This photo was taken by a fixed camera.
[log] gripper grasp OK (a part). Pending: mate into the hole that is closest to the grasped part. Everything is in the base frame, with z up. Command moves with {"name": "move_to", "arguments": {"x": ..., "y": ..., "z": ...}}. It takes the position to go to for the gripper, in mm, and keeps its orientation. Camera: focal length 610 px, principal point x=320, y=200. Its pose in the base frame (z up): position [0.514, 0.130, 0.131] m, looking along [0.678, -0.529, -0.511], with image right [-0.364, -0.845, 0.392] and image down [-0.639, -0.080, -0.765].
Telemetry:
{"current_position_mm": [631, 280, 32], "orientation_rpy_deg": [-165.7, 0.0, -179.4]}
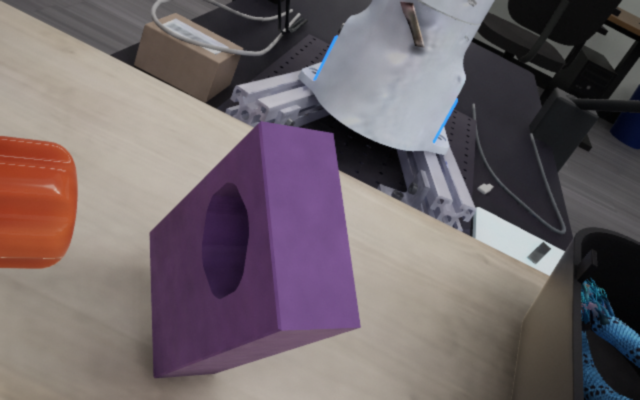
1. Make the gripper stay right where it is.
{"name": "move_to", "arguments": {"x": 631, "y": 280, "z": 32}}
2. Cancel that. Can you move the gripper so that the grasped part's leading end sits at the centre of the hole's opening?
{"name": "move_to", "arguments": {"x": 631, "y": 238, "z": 23}}
